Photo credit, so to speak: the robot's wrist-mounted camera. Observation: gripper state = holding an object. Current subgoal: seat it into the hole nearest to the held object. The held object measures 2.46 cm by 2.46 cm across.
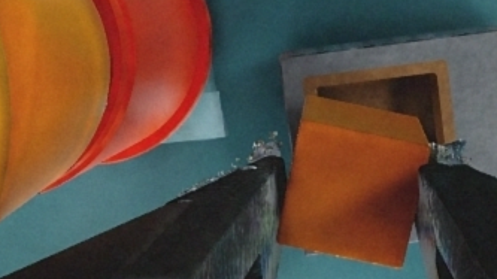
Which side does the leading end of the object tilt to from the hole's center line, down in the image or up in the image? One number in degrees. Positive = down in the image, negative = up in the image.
-5
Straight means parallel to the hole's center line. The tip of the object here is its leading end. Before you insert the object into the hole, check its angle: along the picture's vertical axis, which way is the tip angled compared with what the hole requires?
Up
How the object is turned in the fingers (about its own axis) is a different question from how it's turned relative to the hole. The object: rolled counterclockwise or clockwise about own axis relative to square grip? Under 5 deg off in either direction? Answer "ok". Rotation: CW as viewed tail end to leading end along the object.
Clockwise
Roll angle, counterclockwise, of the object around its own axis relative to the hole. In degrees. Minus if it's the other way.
-19
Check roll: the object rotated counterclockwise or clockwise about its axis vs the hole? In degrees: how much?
Clockwise, 19 deg
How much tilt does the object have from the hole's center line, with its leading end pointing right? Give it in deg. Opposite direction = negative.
1
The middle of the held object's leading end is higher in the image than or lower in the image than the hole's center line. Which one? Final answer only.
Lower
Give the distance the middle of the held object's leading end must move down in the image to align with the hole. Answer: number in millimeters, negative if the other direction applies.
-3
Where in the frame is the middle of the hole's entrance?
(383, 140)
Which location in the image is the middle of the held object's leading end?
(350, 159)
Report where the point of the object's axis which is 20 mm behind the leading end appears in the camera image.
(352, 188)
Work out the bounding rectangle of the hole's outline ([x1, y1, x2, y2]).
[314, 72, 450, 207]
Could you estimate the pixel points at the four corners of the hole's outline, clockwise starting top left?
(314, 87), (436, 72), (450, 192), (330, 207)
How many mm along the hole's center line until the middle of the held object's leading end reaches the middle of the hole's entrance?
Can't tell exactly when looking along the axis: about 0 to 18 mm. A side view would settle it.
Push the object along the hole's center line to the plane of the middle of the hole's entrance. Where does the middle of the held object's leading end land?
(349, 153)
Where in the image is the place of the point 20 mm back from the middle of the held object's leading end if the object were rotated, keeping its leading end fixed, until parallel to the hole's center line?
(353, 179)
